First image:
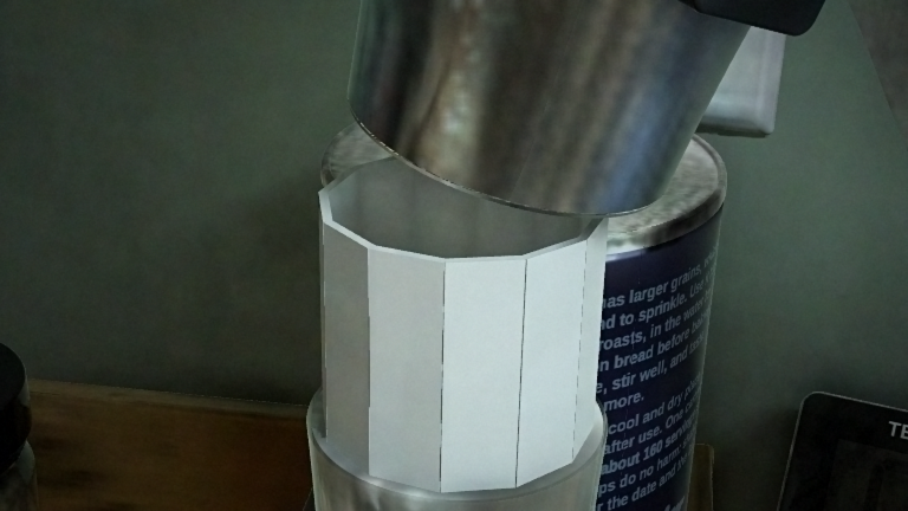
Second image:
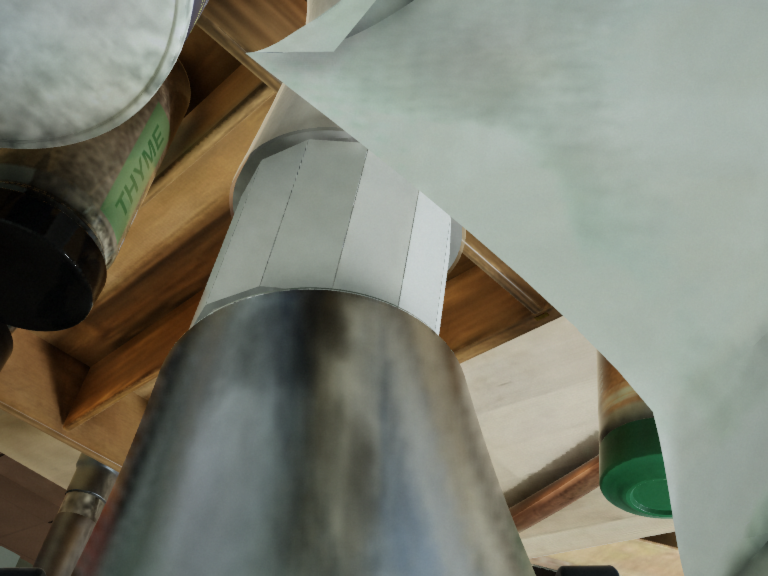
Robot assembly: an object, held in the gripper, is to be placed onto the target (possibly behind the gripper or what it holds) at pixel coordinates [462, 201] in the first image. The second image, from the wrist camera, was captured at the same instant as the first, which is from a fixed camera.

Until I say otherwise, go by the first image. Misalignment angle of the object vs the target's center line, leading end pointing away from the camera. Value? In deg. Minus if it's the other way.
2.6
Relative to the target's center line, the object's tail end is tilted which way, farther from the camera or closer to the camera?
closer
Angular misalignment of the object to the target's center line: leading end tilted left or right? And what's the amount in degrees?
left, 14.2°
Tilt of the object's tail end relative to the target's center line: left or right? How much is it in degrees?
right, 14.2°
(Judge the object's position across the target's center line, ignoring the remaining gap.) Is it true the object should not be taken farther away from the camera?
Yes
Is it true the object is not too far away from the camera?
No
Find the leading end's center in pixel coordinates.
[508, 134]
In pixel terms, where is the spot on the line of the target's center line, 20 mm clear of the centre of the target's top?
[465, 70]
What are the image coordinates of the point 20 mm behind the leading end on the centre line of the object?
[548, 6]
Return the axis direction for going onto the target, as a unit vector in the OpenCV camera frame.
[-0.02, 0.91, 0.42]
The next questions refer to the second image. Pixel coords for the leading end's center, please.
[313, 406]
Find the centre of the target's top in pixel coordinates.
[308, 371]
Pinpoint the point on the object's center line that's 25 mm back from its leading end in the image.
[309, 542]
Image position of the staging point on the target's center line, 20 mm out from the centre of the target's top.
[282, 474]
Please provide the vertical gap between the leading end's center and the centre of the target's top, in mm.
10 mm
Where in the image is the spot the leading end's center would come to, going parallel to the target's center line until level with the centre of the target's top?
[326, 354]
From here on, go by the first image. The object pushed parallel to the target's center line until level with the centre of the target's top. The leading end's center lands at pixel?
[505, 200]
